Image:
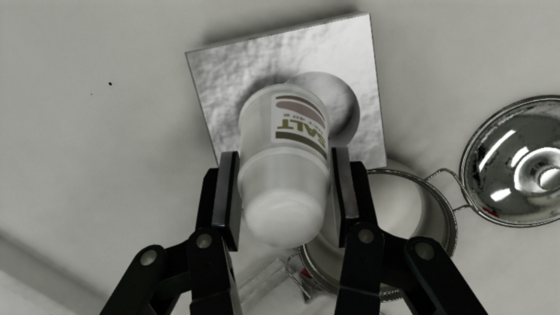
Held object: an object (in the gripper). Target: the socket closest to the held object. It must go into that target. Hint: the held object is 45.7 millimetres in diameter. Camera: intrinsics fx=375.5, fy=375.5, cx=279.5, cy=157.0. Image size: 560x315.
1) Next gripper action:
Tilt the object's tail end 3 degrees left and 13 degrees toward the camera, pivoting on its leading end. Move the object 16 mm right. Then push it straight in.
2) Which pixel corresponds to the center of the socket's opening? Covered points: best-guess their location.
(314,117)
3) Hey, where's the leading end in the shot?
(284,125)
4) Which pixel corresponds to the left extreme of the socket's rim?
(269,114)
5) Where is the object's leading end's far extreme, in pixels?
(282,162)
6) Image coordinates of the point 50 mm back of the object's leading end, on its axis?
(282,189)
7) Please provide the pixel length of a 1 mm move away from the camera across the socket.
1.8
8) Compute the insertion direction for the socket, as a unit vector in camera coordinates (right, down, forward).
[0.07, -0.37, 0.93]
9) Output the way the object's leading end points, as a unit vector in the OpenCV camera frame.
[0.02, -0.57, 0.82]
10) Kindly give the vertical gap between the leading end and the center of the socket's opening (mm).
20 mm
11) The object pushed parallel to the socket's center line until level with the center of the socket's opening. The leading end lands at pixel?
(286,114)
